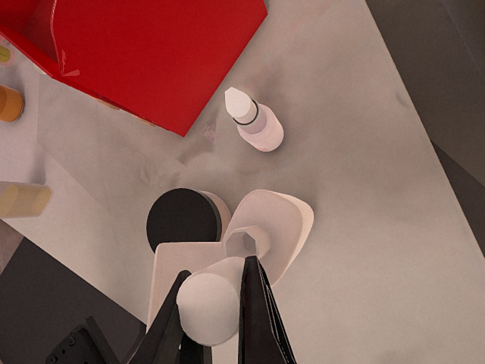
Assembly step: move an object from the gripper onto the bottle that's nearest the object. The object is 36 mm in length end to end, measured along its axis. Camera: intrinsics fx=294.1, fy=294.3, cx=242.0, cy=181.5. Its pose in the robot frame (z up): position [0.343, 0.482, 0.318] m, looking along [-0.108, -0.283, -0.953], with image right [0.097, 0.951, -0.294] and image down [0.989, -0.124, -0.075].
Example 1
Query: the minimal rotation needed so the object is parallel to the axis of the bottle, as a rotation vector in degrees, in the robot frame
[3, 3, 0]
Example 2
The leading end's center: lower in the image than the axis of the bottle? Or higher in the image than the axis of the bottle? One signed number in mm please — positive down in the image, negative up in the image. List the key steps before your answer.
Leading end at [235, 285], bottle at [240, 247]
Gap along the axis ≈ 20.3 mm
Pushed straight on, it lands at [248, 275]
Its miss has a component of 27.3 px down in the image
Scale that way ≈ 1.94 px/mm
Offset = 27.3 / 1.94 = 14.1 mm
Final answer: 14.1
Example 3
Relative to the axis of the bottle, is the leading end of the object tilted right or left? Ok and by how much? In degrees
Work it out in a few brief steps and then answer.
Leading end at [235, 285]
30 mm back along its center line: [213, 303]
If it were straight, that would be at [209, 307]
The difference has a component of 4.2 px right
At about 2.6 px/mm, that's 4.2 / 2.6 = 1.6 mm
Its rear end leans asin(1.6 / 30) = 3° that way, so its leading end points left
Final answer: 3° left
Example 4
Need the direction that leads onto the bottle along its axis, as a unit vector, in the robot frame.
[0.00, 0.00, -1.00]
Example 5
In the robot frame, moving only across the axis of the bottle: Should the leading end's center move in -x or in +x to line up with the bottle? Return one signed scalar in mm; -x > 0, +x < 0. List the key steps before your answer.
Move right ≈ -4.1 mm, along [0.10, 0.99, 0.00]
Move down in the image ≈ -14.1 mm, along [0.99, -0.10, 0.00]
x: -4.1 × 0.1 + -14.1 × 0.99 = -14.4 mm
Final answer: 14.4
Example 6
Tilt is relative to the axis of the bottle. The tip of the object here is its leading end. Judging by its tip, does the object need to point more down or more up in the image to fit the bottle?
up
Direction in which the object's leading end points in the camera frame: [0.24, 0.13, 0.96]
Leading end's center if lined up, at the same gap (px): [227, 253]
